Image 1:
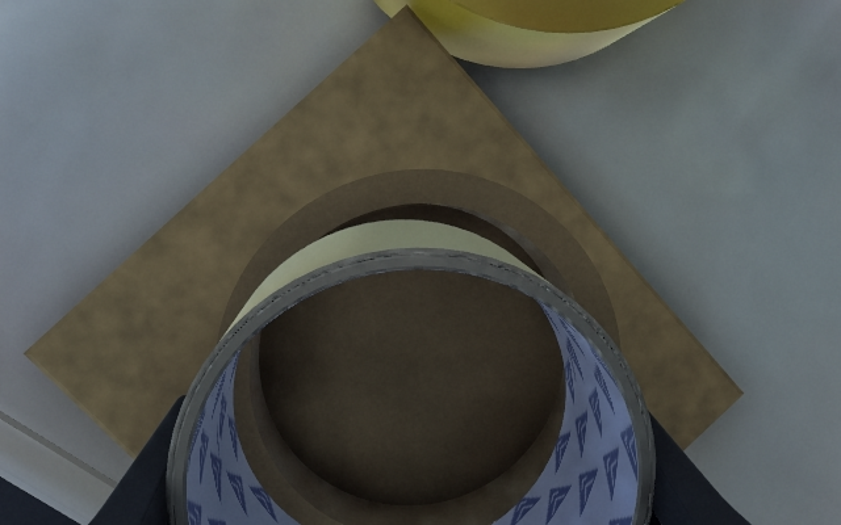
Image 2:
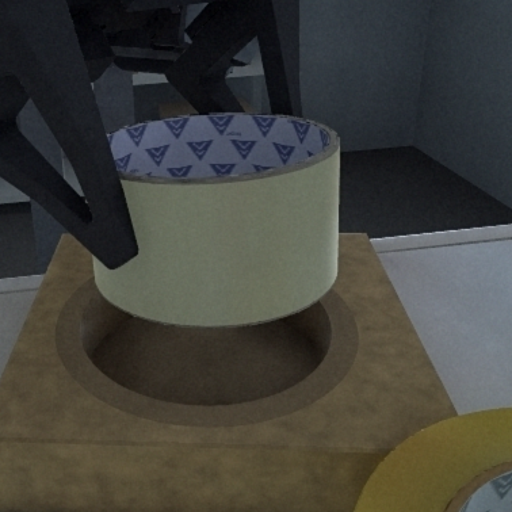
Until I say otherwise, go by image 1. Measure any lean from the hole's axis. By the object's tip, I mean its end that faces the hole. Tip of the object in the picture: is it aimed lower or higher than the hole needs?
higher
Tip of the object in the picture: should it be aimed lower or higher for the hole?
lower
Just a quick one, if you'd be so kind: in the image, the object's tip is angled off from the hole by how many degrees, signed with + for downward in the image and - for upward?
-5°
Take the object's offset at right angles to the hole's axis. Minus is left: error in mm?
-7.0 mm
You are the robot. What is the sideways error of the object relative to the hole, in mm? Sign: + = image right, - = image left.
-7.0 mm
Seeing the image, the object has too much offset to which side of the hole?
The left
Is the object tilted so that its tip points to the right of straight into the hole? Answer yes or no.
yes
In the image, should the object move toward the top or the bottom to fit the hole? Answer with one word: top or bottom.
top
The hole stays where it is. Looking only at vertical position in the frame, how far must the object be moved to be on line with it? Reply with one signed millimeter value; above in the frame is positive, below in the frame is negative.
+1.3 mm
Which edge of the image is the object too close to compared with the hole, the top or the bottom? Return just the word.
bottom
